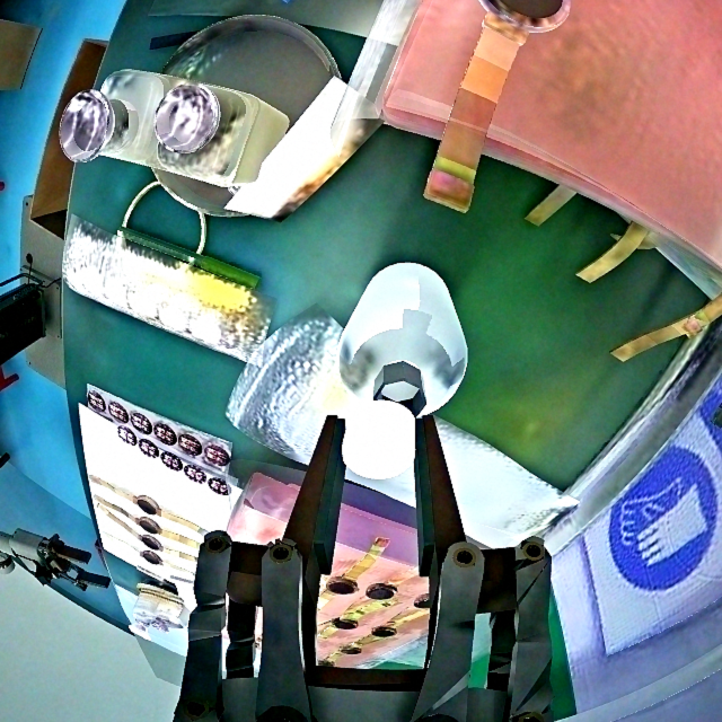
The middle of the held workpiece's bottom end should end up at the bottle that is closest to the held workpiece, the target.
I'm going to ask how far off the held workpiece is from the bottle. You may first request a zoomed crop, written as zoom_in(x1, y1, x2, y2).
zoom_in(320, 350, 450, 480)
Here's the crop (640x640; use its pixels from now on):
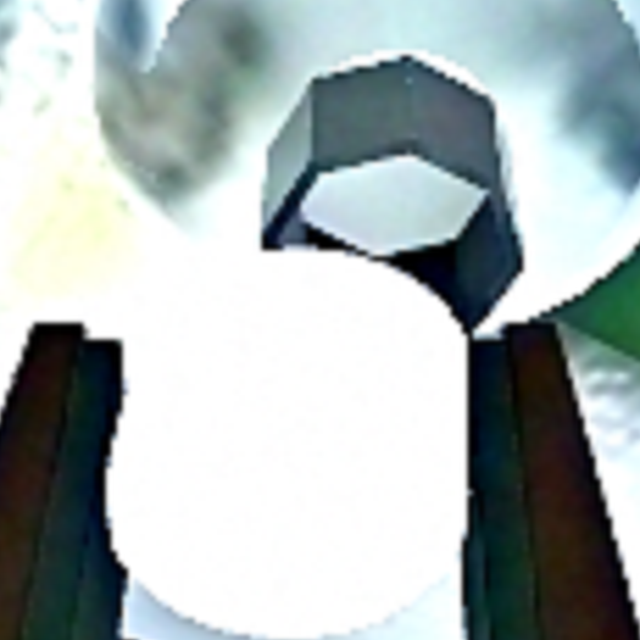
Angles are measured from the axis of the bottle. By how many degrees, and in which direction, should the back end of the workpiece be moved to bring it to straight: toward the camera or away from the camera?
7°, toward the camera
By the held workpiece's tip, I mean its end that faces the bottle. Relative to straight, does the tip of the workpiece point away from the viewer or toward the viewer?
toward
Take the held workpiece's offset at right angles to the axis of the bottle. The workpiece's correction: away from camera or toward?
Toward the camera.
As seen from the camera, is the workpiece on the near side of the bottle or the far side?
far
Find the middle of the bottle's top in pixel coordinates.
(394, 252)
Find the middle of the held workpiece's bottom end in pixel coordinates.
(302, 375)
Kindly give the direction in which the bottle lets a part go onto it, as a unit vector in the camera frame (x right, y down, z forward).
[0.08, -0.47, 0.88]
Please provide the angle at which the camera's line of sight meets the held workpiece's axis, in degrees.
45
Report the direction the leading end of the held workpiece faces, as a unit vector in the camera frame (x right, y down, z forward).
[0.07, -0.57, 0.82]
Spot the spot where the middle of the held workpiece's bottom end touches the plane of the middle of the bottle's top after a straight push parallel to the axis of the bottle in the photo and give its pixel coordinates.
(307, 289)
